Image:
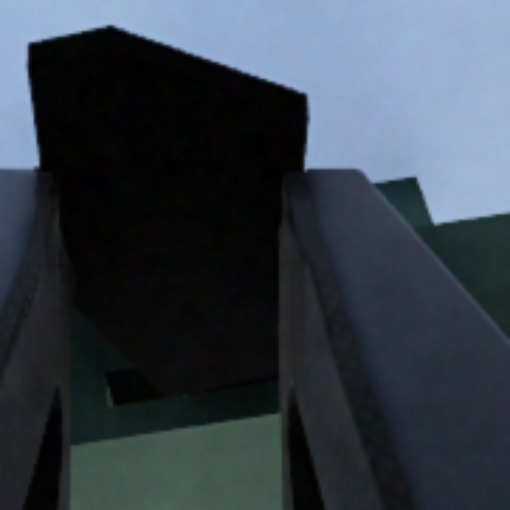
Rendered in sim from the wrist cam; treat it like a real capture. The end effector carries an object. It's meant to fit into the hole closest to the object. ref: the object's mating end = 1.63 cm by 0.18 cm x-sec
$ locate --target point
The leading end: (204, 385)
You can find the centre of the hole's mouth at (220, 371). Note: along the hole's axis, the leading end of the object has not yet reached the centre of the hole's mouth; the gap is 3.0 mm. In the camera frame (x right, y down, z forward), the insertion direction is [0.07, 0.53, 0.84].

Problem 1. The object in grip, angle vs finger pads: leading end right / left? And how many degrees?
right, 8°

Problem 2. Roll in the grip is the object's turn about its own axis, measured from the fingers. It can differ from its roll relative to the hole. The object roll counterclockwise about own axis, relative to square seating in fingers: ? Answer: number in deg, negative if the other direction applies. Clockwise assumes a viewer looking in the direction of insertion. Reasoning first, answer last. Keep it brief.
Across its leading end, its midline runs from (159, 389) to (248, 381)
Square in the fingers, that would run from (159, 388) to (248, 381)
So it's rolled about 0°
Answer: 0

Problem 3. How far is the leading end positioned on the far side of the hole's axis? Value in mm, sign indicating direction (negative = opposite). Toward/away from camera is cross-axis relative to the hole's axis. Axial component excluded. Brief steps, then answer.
Leading end at (204, 385), hole at (220, 371)
Gap along the axis ≈ 3.0 mm
Pushed straight in, it lands at (206, 402)
Its miss has a component of 28.7 px towards the camera
Scale that way ≈ 12.19 px/mm
Offset = 28.7 / 12.19 = 2.4 mm
Answer: -2.4

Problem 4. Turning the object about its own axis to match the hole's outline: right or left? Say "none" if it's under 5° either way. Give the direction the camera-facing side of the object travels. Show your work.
Across its leading end, its midline runs from (159, 389) to (248, 381)
Matched to the hole, that would run from (160, 393) to (248, 376)
So it's rolled about 7° left
Answer: right

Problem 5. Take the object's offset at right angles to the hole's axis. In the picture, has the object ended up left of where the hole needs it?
Yes

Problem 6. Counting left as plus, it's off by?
1.3 mm

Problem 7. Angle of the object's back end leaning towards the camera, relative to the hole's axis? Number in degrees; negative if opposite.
-8
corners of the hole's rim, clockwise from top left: (104, 372), (330, 337), (337, 371), (109, 406)
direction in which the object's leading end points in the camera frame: [0.15, 0.63, 0.76]
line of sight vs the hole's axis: 25°
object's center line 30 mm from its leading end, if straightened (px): (177, 171)
